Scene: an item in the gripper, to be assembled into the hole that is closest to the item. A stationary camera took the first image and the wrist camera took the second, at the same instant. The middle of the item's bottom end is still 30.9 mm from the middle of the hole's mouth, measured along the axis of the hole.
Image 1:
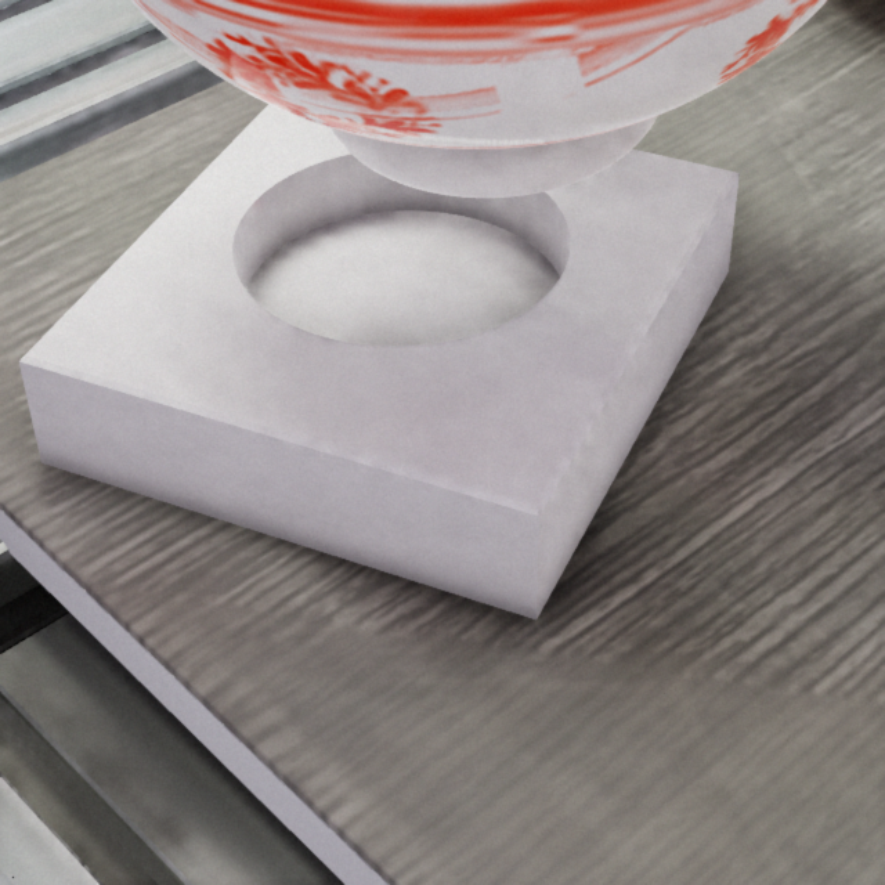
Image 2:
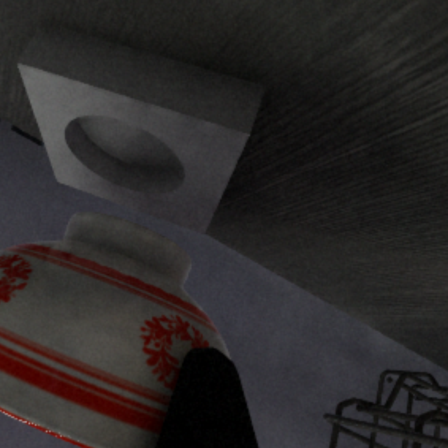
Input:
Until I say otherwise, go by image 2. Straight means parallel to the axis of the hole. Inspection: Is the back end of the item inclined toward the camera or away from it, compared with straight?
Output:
The back end is inclined 5° away from the camera.

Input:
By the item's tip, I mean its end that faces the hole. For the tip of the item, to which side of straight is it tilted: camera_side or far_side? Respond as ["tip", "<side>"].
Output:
["tip", "camera_side"]

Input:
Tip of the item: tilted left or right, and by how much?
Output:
Left by 2°

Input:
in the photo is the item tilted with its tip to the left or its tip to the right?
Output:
left
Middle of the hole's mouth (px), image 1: (401, 240)
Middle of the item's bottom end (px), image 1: (492, 95)
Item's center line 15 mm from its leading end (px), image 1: (489, 5)
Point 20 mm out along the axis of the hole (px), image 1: (397, 131)
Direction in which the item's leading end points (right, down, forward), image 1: [0.04, 0.68, 0.73]
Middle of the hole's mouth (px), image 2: (123, 158)
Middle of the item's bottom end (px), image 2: (131, 238)
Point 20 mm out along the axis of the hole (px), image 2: (104, 199)
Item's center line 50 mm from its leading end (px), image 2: (81, 368)
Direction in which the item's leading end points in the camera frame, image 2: [0.37, -0.89, 0.28]
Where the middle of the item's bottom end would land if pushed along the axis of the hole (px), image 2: (159, 172)
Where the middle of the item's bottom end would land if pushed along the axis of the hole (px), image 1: (491, 269)
